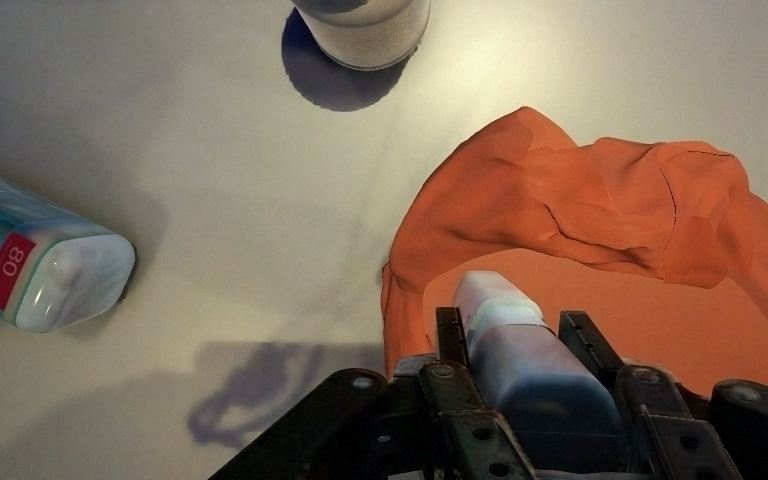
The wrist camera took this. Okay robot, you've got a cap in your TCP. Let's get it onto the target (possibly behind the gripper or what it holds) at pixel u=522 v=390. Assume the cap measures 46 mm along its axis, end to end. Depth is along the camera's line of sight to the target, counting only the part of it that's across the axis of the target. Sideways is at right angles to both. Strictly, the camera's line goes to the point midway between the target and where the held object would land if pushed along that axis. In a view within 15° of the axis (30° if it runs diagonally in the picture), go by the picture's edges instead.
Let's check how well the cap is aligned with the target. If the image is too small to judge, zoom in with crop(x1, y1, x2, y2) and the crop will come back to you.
crop(380, 230, 630, 480)
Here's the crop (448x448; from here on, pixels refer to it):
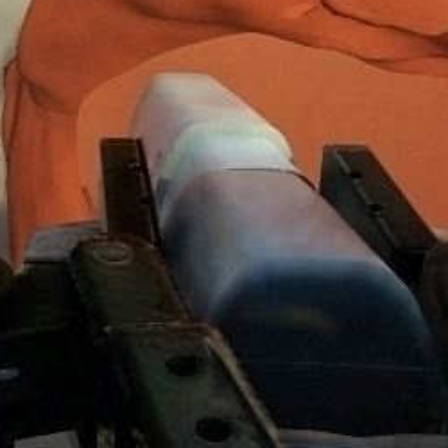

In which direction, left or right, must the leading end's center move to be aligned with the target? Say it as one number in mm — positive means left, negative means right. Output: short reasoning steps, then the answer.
Leading end at (240, 308), target at (255, 287)
Gap along the axis ≈ 5.6 mm
Pushed straight on, it lands at (234, 295)
Its miss has a component of 22.0 px left
Scale that way ≈ 6.11 px/mm
Offset = 22.0 / 6.11 = 3.6 mm
=> -3.6
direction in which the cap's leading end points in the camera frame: [0.05, -0.08, 1.00]
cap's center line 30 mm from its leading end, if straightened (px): (283, 396)
